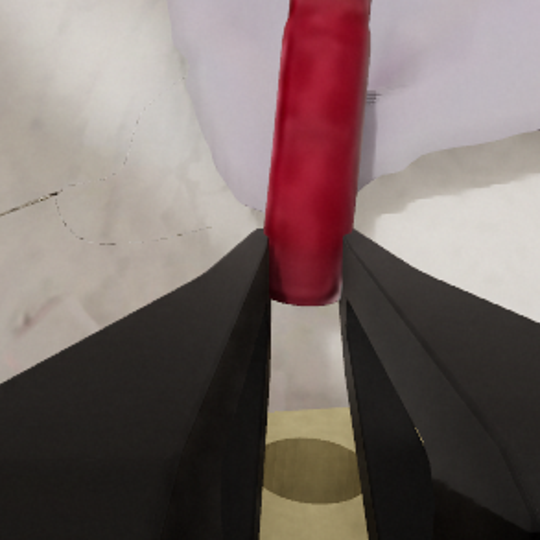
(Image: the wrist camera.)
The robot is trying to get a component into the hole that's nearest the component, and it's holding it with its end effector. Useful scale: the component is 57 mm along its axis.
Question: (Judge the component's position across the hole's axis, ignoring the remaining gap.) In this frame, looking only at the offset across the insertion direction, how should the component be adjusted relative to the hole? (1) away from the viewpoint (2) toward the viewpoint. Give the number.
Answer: 1
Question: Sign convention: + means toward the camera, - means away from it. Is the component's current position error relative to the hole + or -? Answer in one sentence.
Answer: The error is +.
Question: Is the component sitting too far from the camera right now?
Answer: No
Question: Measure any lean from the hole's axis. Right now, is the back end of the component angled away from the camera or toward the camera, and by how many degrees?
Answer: Toward the camera, 3 degrees
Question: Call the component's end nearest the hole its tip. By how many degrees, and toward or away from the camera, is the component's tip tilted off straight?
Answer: 3 degrees, away from the camera.
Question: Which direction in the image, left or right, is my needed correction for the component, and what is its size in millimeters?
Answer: Right, 5 mm
